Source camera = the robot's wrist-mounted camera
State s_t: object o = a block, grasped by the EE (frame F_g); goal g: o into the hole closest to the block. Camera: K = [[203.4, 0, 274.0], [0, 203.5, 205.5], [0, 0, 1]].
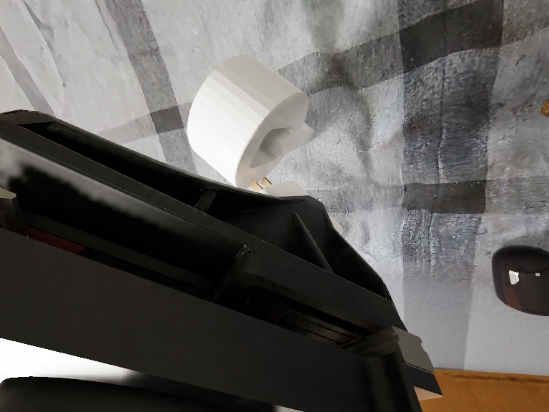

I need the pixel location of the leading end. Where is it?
[257, 180]
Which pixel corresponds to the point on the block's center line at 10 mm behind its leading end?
[266, 190]
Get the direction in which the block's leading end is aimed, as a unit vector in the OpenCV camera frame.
[-0.66, -0.71, 0.25]
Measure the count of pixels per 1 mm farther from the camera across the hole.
0.5
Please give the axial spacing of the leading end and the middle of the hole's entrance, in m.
0.0049
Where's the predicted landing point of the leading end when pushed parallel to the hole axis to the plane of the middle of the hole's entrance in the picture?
[251, 176]
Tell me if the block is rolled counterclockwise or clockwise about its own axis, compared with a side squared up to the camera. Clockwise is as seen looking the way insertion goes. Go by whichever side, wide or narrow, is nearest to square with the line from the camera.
Counterclockwise
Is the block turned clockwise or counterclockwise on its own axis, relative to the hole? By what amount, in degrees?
2° clockwise
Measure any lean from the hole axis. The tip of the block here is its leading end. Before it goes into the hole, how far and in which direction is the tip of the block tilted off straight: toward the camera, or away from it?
7° away from the camera
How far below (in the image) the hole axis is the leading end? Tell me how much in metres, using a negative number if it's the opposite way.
+0.0245
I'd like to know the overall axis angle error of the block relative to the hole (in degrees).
9
